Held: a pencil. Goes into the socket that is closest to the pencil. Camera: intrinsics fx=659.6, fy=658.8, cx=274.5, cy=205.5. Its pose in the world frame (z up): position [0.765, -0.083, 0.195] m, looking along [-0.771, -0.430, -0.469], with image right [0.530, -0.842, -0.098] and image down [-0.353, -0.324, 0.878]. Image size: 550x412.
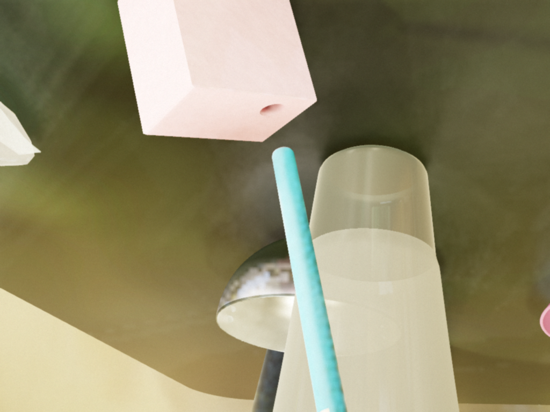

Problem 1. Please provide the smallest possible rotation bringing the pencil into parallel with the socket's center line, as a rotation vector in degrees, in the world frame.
[17, -16, -7]
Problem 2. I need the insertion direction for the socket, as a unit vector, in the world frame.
[0.00, 0.38, -0.92]
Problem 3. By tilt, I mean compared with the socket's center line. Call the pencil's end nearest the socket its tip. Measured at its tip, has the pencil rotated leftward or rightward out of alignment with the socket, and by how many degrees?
Rightward, 2.5°
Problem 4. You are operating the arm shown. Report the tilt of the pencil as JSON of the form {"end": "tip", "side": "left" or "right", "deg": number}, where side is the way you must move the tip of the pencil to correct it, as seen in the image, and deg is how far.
{"end": "tip", "side": "left", "deg": 2.5}
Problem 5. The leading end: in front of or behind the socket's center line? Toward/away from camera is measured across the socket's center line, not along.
In front
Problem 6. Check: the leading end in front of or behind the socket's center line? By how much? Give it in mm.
In front, 3.3 mm
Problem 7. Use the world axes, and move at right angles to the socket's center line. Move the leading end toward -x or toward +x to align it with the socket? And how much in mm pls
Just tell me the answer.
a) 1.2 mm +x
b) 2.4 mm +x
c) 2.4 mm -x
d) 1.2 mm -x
c
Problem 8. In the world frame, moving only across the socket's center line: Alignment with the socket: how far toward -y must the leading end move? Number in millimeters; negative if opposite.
+2.1
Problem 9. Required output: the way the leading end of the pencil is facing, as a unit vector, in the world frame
[-0.29, 0.08, -0.95]
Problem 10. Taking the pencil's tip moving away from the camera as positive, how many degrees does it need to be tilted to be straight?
-24.2°
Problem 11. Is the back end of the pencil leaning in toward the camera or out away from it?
toward
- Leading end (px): (282, 153)
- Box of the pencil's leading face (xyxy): [271, 145, 293, 161]
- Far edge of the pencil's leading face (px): (284, 160)
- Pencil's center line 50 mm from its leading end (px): (307, 281)
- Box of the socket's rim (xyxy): [259, 103, 284, 115]
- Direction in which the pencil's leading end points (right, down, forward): [-0.13, -0.76, 0.64]
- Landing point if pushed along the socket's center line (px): (270, 106)
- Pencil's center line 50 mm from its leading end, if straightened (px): (321, 303)
